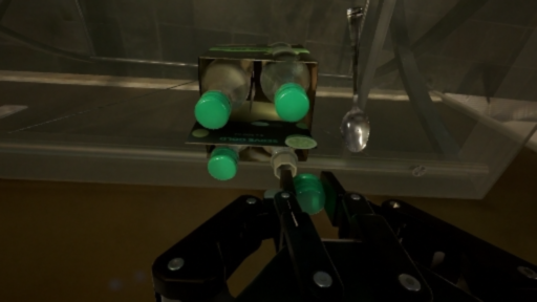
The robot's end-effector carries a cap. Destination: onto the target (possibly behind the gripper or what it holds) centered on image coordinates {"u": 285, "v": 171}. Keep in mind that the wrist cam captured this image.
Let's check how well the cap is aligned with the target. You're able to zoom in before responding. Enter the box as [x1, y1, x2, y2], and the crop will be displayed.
[250, 130, 360, 240]
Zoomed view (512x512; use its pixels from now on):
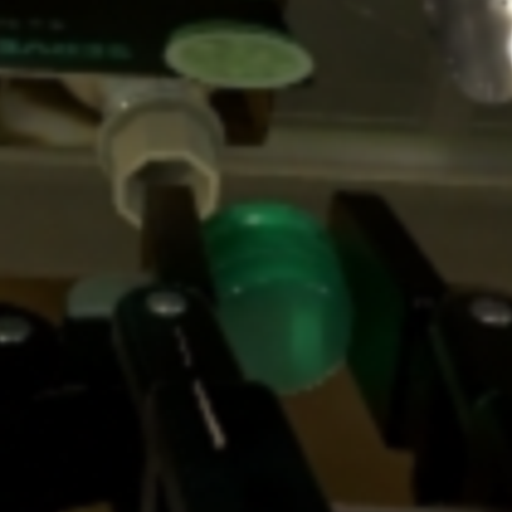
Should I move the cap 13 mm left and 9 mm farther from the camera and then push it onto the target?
Yes. It's already straight, so go ahead.
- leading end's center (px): (254, 262)
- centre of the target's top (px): (166, 193)
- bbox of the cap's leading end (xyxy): [174, 200, 335, 320]
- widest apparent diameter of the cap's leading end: 161 px
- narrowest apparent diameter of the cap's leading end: 118 px
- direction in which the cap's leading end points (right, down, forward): [-0.01, -0.55, 0.83]
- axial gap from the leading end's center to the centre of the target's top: 32 mm
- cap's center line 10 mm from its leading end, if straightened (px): (264, 307)
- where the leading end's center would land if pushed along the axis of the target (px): (228, 145)
